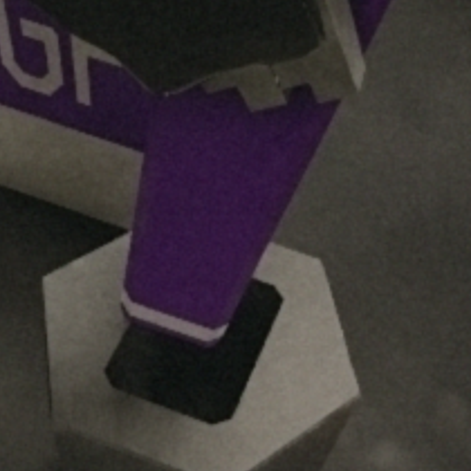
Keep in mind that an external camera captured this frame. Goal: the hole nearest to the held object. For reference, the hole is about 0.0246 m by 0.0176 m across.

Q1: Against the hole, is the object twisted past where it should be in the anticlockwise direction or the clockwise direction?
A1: anticlockwise
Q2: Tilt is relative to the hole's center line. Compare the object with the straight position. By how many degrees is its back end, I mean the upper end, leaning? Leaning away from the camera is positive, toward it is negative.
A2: -11°
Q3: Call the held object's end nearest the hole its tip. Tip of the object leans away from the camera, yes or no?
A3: Yes
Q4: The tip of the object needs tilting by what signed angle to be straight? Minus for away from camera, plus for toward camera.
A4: +11°
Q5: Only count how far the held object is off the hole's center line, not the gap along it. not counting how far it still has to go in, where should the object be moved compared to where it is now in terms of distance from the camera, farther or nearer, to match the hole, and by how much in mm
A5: nearer, 5.9 mm
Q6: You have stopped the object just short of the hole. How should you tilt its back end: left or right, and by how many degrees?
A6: Left, 8°
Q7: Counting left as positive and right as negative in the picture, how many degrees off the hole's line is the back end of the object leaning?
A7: -8°
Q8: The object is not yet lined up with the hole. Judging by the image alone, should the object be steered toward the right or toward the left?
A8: Toward the right
